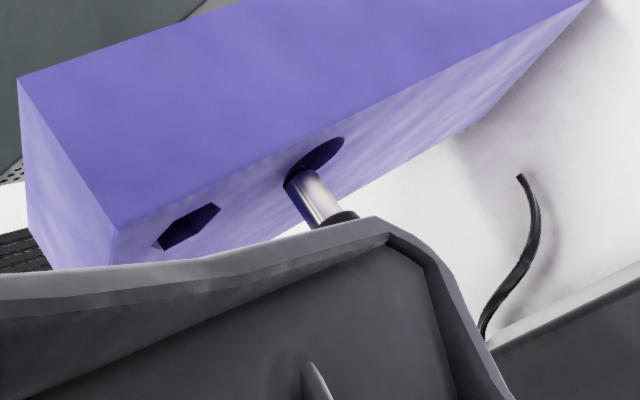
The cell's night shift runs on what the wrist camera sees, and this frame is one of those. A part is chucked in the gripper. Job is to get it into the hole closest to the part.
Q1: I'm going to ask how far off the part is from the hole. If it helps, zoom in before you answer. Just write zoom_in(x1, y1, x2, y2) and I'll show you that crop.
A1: zoom_in(240, 120, 410, 290)
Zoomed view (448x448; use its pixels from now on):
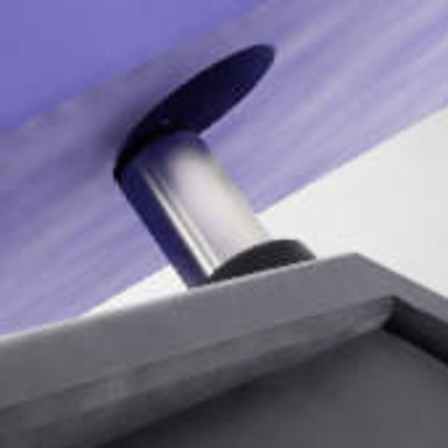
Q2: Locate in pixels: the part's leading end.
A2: (150, 149)
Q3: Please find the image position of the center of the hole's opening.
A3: (195, 107)
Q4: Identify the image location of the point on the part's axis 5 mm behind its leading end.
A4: (195, 214)
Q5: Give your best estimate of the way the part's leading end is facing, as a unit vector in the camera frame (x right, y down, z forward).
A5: [-0.52, -0.75, 0.42]
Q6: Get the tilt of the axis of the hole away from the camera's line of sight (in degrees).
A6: 75°
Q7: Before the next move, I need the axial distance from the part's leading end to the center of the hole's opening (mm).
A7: 1.6 mm
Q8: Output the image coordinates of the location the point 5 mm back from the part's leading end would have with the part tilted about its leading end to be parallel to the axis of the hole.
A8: (201, 217)
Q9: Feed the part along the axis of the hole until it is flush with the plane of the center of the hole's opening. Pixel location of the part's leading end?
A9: (135, 128)
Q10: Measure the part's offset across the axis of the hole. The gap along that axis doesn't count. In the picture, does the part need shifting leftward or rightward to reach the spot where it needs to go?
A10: It needs shifting rightward.
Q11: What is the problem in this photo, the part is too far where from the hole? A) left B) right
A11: A
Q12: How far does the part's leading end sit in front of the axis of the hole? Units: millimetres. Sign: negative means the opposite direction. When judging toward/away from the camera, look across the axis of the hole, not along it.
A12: 4.5
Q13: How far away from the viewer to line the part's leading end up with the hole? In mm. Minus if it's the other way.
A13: 4.5
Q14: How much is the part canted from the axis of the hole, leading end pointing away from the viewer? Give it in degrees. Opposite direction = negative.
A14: 13
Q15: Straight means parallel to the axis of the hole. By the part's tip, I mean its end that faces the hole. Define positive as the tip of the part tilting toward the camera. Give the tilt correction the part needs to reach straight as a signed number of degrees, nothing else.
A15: 13
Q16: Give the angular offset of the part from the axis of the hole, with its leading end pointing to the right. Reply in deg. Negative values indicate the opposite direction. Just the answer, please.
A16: 1
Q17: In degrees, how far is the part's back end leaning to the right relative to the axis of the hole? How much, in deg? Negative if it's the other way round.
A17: -1
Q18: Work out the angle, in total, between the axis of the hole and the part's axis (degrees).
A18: 13°
